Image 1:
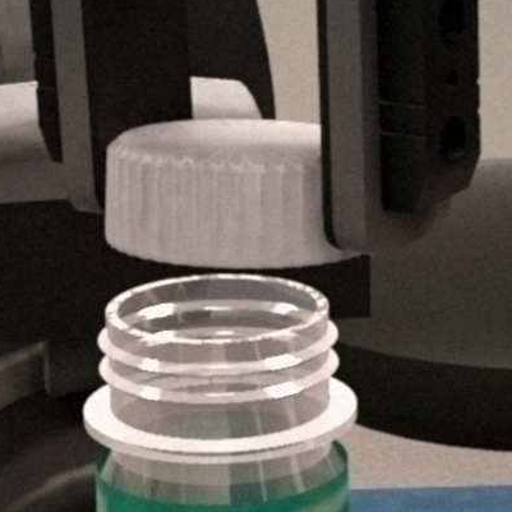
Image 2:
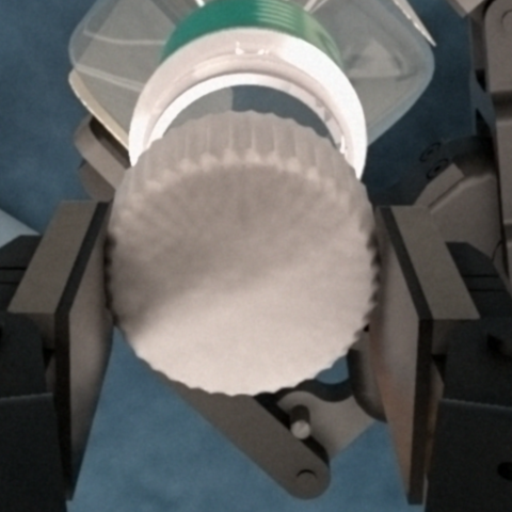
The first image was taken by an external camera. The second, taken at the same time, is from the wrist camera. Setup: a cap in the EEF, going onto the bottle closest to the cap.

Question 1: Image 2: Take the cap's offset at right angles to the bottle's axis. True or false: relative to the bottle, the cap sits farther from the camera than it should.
True
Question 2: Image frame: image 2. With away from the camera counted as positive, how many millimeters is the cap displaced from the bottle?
5.4 mm
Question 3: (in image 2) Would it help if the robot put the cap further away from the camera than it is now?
No
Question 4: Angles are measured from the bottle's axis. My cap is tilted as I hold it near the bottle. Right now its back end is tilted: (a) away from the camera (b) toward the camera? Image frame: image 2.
a
